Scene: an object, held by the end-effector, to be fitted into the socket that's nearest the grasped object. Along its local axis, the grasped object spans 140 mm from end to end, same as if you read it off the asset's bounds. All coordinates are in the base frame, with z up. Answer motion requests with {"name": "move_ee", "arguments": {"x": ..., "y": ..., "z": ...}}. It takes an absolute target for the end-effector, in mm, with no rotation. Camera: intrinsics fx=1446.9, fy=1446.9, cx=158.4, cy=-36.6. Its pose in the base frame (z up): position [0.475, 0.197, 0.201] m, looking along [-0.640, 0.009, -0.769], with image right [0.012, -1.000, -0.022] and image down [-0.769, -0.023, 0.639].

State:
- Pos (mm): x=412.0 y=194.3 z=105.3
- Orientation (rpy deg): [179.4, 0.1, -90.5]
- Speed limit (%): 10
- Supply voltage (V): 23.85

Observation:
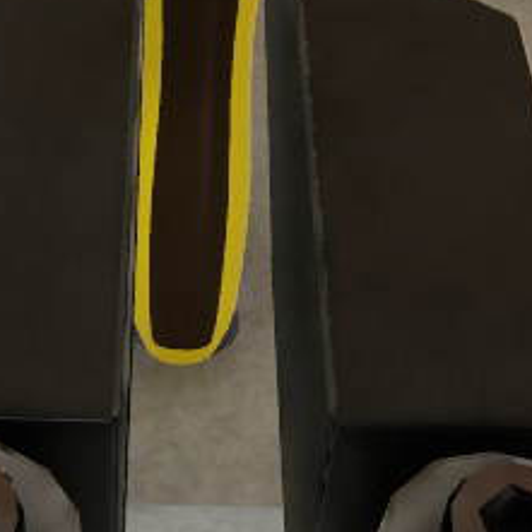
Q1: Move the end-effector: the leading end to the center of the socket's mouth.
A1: {"name": "move_ee", "arguments": {"x": 411.1, "y": 194.0, "z": 100.2}}

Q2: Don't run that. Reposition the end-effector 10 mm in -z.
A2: {"name": "move_ee", "arguments": {"x": 412.0, "y": 194.3, "z": 95.3}}
